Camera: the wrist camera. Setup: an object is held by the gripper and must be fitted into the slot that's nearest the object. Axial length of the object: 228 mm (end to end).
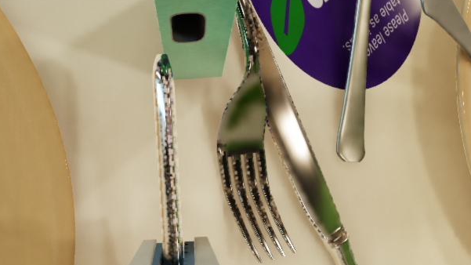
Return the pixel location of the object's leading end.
(162, 57)
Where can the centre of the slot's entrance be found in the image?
(188, 28)
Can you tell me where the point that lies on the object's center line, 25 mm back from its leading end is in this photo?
(167, 144)
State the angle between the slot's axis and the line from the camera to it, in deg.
71
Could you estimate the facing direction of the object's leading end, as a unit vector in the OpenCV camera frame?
[-0.05, -1.00, -0.01]
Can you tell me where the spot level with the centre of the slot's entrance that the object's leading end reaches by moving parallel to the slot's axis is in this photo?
(161, 33)
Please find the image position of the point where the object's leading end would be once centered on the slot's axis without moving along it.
(190, 53)
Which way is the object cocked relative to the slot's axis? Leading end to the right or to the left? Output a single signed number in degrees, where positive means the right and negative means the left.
1
